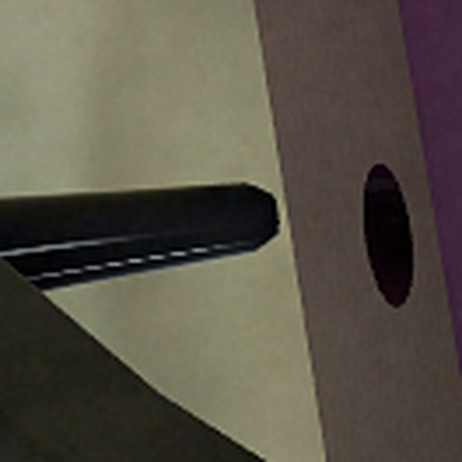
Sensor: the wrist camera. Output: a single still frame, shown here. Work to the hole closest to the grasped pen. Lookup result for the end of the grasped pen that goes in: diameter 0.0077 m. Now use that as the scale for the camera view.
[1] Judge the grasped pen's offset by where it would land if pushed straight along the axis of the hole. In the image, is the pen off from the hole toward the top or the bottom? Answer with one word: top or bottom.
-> top

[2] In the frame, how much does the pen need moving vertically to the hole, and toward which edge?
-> 2.9 mm, toward the bottom edge

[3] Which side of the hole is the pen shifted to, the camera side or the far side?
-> The far side, 4.0 mm.
